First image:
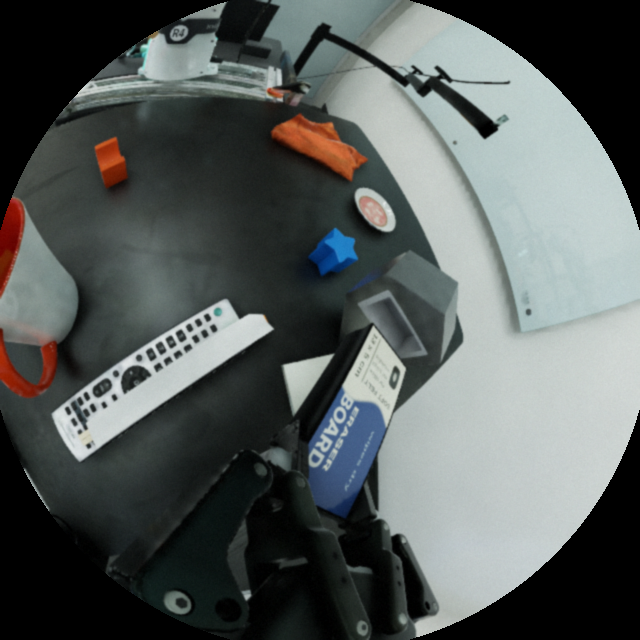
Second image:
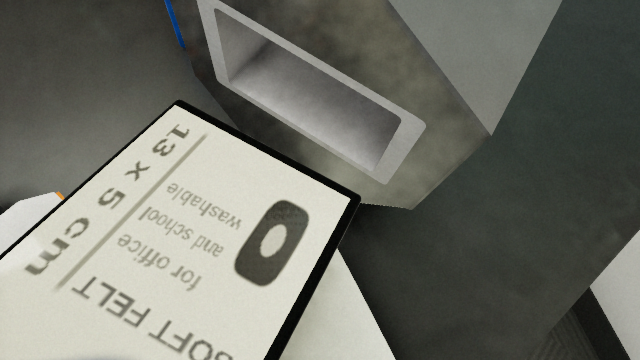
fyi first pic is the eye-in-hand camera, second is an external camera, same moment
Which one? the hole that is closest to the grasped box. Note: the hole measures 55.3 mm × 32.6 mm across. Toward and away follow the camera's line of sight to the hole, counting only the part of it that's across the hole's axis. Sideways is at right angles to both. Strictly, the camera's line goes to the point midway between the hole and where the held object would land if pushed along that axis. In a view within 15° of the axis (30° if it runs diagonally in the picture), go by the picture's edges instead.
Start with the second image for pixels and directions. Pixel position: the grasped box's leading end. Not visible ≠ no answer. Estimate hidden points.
(264, 176)
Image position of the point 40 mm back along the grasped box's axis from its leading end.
(165, 307)
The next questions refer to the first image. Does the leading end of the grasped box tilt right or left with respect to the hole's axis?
Left
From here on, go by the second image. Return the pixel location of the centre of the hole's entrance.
(301, 98)
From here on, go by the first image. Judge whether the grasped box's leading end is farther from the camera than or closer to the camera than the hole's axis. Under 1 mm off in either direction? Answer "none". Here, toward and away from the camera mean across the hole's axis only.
Farther
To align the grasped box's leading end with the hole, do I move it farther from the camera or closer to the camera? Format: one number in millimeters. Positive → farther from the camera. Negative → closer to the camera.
-6.4
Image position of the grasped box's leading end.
(377, 351)
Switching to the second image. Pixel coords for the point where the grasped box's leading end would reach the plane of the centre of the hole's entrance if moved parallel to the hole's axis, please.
(312, 115)
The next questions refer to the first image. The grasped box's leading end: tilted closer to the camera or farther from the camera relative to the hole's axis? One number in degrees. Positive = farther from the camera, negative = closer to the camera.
10
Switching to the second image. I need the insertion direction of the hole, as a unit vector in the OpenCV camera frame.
[0.54, -0.76, 0.36]
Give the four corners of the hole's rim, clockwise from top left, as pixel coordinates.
(213, 6), (403, 119), (372, 172), (228, 83)
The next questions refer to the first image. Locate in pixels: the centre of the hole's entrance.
(392, 328)
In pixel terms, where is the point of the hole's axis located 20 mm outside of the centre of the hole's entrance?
(381, 343)
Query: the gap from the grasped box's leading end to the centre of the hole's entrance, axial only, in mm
23.6 mm
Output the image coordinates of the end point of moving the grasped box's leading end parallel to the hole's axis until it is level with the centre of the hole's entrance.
(390, 333)
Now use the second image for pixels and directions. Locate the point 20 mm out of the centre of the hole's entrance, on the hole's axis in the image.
(259, 150)
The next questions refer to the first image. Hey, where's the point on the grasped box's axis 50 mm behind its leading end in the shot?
(355, 399)
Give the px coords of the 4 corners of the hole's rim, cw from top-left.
(362, 307), (389, 296), (422, 350), (394, 354)
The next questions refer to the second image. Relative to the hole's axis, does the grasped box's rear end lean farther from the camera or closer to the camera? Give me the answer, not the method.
Closer
